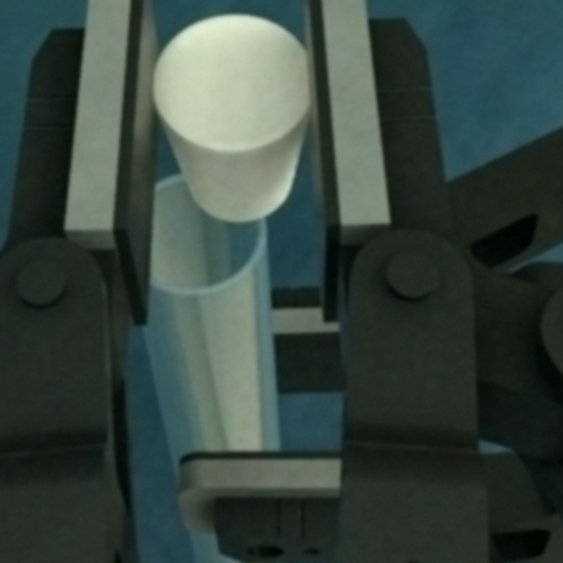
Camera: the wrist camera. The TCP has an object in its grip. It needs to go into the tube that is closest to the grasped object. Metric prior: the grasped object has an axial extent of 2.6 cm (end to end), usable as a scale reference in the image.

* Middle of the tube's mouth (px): [193, 229]
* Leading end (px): [239, 176]
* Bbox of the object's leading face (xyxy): [187, 130, 293, 224]
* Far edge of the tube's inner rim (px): [188, 176]
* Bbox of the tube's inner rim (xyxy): [130, 176, 257, 285]
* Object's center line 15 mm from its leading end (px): [236, 124]
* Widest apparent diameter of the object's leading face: 106 px
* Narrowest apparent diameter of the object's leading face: 93 px
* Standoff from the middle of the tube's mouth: 5.2 mm
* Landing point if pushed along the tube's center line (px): [241, 196]
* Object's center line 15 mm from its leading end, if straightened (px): [234, 113]
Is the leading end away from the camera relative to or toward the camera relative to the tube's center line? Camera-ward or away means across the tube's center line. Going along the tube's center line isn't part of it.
Away
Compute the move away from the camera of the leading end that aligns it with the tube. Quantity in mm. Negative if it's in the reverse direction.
-4.7
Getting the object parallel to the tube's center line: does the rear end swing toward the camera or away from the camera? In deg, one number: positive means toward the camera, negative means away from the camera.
-7
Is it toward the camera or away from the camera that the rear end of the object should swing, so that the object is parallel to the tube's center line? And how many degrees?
Away, 7°
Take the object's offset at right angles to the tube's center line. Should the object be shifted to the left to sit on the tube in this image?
Yes
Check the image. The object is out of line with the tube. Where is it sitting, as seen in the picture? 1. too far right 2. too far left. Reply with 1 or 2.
1
